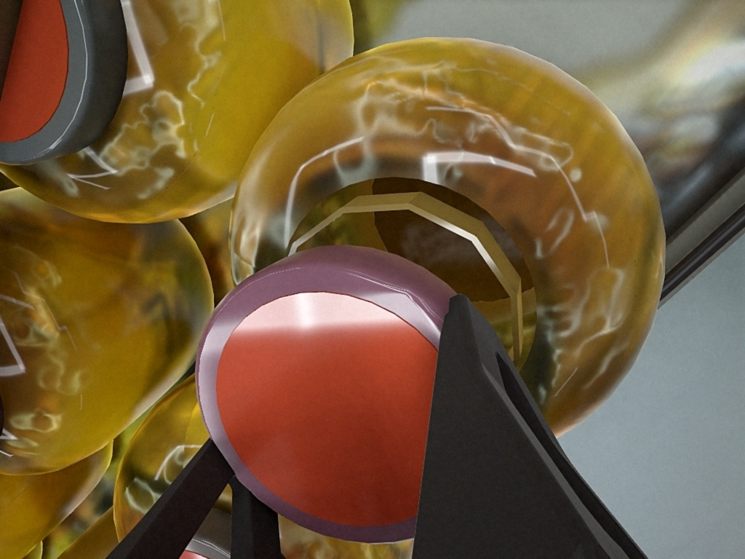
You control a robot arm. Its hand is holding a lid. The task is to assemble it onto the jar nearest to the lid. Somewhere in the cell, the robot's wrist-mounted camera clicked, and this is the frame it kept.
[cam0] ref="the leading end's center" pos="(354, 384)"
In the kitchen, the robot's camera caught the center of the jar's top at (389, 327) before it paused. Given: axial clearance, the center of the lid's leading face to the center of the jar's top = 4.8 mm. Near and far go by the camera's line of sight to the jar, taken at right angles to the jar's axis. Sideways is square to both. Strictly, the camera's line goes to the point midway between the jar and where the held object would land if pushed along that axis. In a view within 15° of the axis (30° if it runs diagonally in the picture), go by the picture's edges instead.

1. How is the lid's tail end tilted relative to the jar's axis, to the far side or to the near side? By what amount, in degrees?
Near side, 3°
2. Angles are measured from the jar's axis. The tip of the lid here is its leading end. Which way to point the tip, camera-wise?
Toward the camera.
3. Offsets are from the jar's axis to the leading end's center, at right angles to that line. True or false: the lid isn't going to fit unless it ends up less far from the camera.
True
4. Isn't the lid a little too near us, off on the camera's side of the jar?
No
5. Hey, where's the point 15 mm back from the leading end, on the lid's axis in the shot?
(334, 416)
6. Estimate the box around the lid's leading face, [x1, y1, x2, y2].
[225, 245, 503, 506]
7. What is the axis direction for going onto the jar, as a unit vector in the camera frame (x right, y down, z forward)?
[0.31, -0.35, 0.88]
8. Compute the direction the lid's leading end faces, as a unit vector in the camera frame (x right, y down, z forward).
[0.28, -0.31, 0.91]
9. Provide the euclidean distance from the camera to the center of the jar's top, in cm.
13.7 cm
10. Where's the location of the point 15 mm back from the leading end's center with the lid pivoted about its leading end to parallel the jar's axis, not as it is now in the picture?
(332, 419)
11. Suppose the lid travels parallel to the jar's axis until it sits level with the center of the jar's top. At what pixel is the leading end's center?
(361, 374)
